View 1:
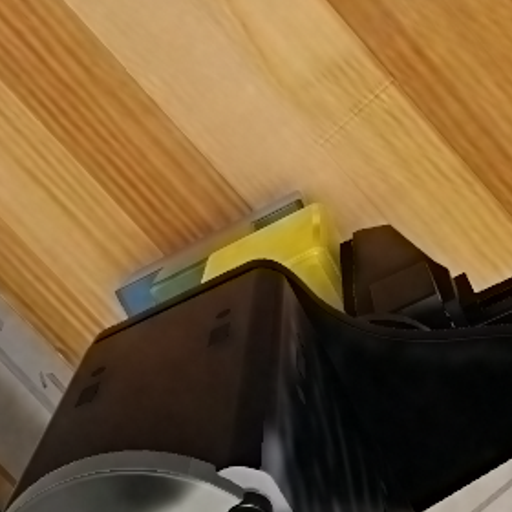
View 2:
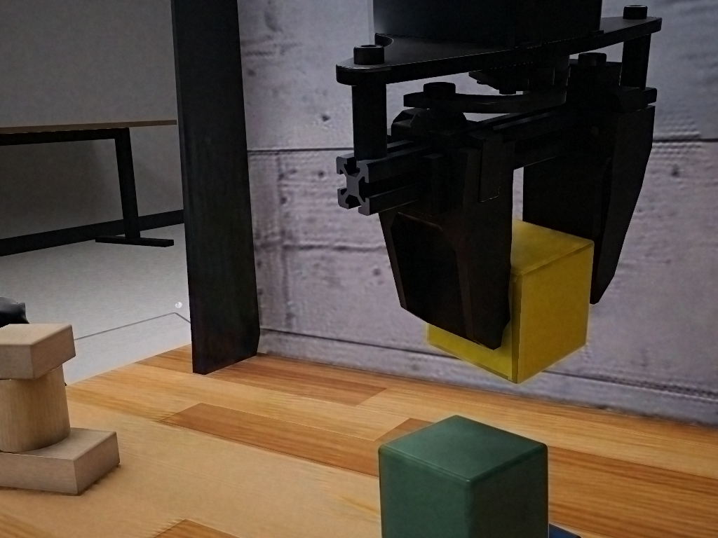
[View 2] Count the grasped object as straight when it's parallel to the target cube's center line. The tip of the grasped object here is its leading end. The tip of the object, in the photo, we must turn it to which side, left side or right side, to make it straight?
right
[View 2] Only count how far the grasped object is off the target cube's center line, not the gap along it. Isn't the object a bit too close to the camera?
No
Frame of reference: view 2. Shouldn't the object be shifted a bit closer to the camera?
Yes
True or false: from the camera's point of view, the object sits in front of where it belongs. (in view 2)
False
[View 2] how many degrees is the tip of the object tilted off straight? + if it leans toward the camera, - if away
-12°
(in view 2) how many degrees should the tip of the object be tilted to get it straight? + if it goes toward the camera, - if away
+12°
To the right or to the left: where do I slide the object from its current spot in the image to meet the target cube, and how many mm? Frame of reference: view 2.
To the left, 11.3 mm
